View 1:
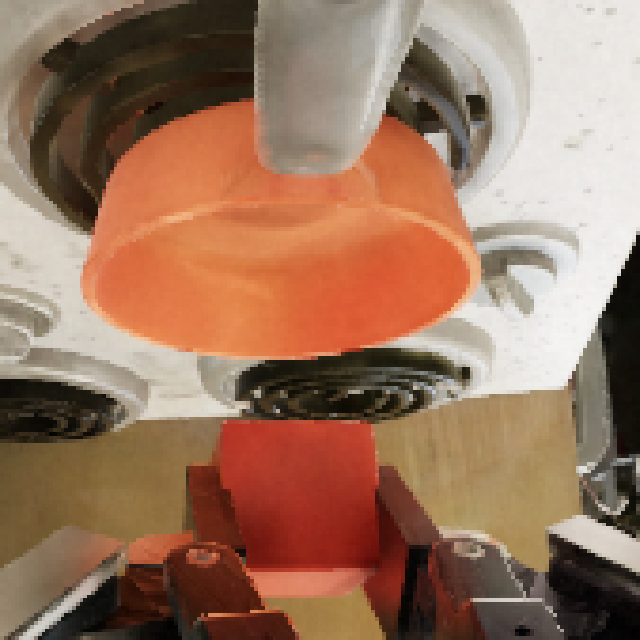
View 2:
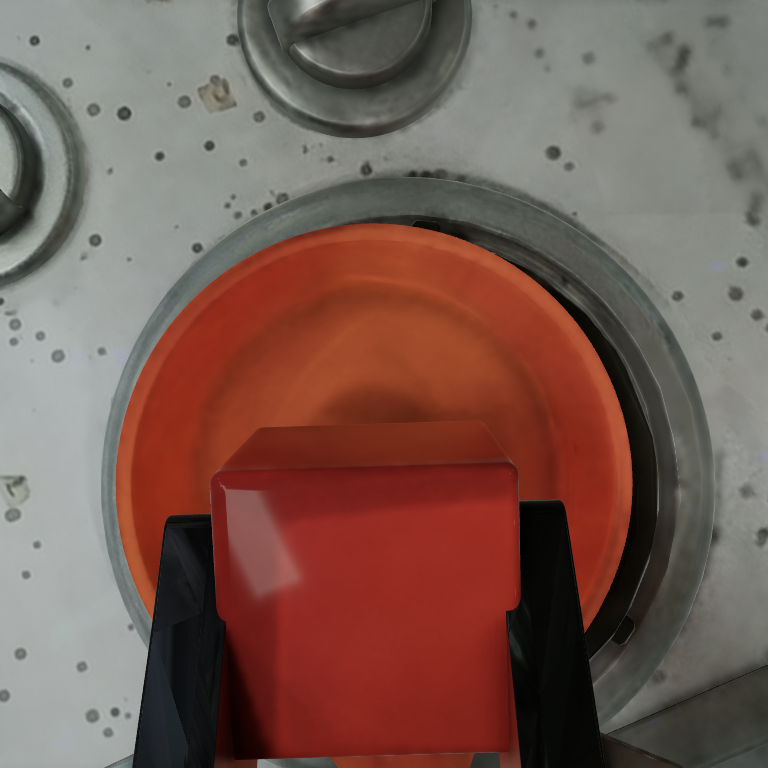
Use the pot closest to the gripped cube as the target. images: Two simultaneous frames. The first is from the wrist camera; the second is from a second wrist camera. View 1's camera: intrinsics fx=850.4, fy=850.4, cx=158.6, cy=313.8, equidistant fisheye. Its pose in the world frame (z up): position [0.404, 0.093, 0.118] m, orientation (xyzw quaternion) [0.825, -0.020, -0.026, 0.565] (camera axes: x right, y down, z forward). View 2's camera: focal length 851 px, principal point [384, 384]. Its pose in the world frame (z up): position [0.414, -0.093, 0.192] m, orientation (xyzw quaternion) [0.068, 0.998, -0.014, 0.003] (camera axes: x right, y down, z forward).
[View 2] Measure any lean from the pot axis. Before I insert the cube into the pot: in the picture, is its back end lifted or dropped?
Dropped
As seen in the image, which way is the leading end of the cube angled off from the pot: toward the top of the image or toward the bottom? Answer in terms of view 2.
top
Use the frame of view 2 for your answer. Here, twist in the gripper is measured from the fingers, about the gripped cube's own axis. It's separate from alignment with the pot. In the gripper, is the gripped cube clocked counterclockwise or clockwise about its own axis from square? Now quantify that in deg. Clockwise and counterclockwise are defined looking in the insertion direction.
Clockwise, 1°
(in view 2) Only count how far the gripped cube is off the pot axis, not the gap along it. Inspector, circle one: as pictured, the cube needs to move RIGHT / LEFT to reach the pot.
Left
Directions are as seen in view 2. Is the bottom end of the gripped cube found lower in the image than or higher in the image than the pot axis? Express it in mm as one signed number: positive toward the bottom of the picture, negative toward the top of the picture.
3.5
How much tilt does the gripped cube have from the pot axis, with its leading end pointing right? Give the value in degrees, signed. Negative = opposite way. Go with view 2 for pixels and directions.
0
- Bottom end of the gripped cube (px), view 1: [285, 446]
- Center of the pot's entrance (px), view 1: [282, 295]
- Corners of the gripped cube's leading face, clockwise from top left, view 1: [221, 418], [375, 420], [339, 468], [206, 467]
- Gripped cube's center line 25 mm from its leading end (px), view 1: [291, 565]
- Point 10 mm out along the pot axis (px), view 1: [283, 337]
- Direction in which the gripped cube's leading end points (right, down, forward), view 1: [0.01, -0.88, 0.48]
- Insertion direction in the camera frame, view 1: [0.02, -0.93, 0.36]
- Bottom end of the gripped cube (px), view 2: [373, 533]
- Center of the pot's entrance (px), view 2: [372, 483]
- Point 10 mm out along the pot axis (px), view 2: [370, 488]
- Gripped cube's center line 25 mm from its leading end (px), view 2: [369, 602]
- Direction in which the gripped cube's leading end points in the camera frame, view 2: [0.01, -0.11, 0.99]
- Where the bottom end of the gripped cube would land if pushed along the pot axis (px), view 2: [377, 503]
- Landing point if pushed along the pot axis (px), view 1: [281, 289]
